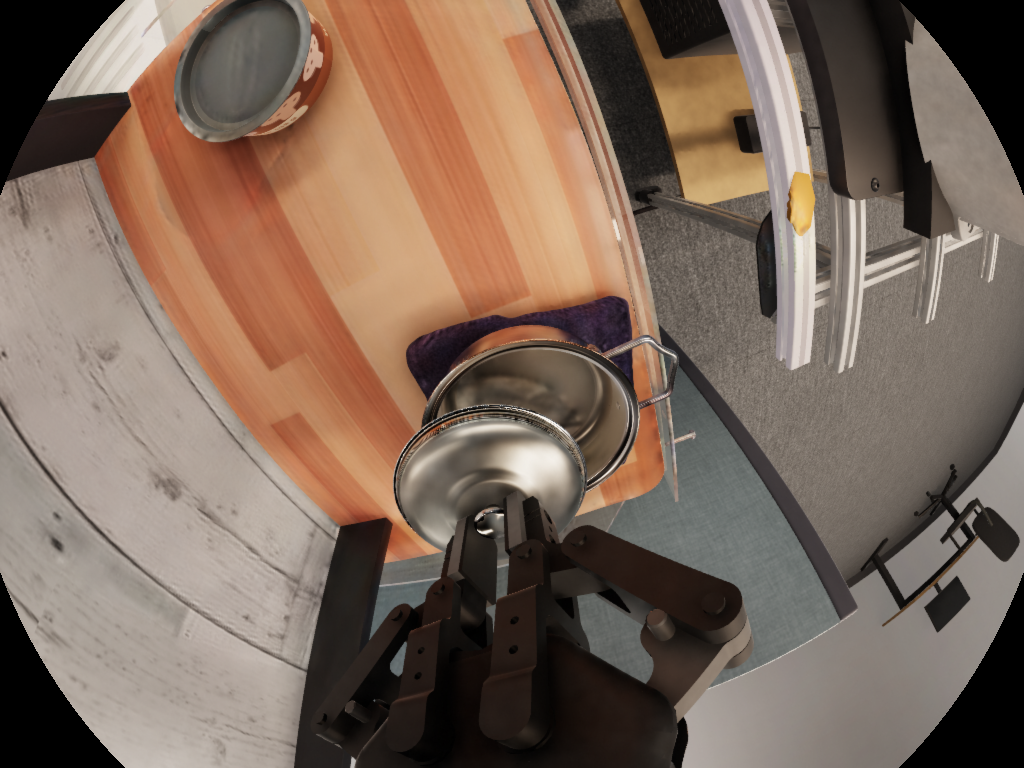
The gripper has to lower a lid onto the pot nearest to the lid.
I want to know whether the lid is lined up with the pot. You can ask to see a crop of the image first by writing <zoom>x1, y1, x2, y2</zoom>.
<zoom>270, 130, 770, 630</zoom>
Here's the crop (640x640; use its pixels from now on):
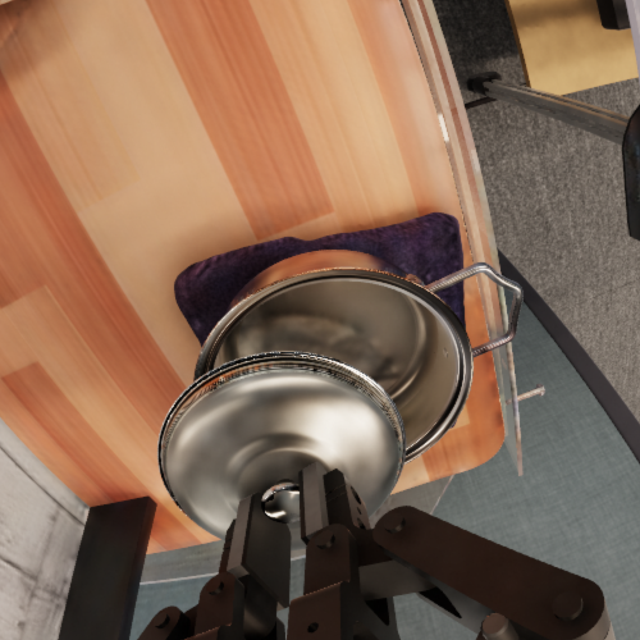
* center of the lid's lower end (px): (283, 464)
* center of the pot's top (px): (336, 393)
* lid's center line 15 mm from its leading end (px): (285, 491)
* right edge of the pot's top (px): (467, 378)
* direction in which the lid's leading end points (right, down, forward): [-0.10, -0.37, 0.92]
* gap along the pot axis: 11 mm
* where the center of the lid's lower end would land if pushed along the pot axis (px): (282, 442)
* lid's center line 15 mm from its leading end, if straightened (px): (284, 497)
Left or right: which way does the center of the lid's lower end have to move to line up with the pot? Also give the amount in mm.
21 mm right
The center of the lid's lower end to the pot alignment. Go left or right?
right
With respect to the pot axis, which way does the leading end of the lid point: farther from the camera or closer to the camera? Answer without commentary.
farther
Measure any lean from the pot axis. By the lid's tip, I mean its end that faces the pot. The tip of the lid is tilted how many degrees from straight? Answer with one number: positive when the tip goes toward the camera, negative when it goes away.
-10.6°
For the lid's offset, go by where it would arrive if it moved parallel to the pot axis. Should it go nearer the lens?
Yes
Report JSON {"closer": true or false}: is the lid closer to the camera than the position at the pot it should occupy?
{"closer": false}
